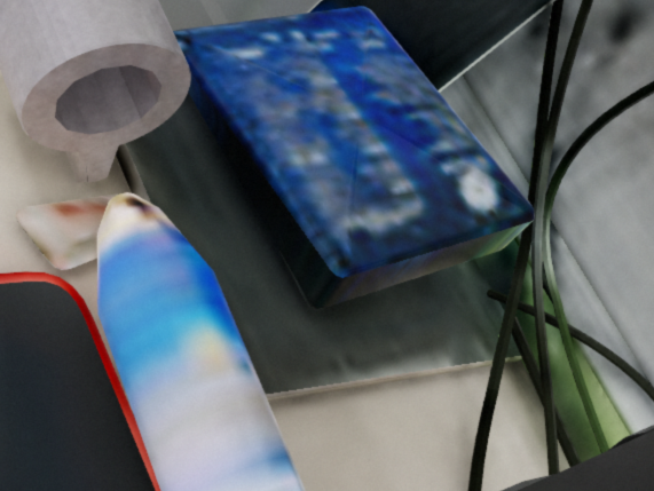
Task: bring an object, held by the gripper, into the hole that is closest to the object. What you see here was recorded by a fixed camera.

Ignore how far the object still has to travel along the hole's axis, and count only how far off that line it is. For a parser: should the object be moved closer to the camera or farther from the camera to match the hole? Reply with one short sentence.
It should be moved farther from the camera.
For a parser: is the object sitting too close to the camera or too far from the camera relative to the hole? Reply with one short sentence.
It is too close to the camera.
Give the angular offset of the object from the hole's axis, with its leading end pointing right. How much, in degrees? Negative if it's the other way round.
0.7
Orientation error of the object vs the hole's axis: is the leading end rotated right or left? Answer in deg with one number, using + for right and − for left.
0.7
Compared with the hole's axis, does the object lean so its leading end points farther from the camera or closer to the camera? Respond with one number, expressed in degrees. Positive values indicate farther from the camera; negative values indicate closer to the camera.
0.6
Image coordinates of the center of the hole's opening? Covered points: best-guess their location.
x=109, y=101
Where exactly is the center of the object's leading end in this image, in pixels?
x=121, y=200
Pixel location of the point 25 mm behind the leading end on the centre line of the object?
x=161, y=303
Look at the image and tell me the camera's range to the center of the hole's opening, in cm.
21.4 cm
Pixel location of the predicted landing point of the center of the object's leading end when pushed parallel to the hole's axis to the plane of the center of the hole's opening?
x=75, y=85
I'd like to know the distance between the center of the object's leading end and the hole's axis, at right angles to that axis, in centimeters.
1.18
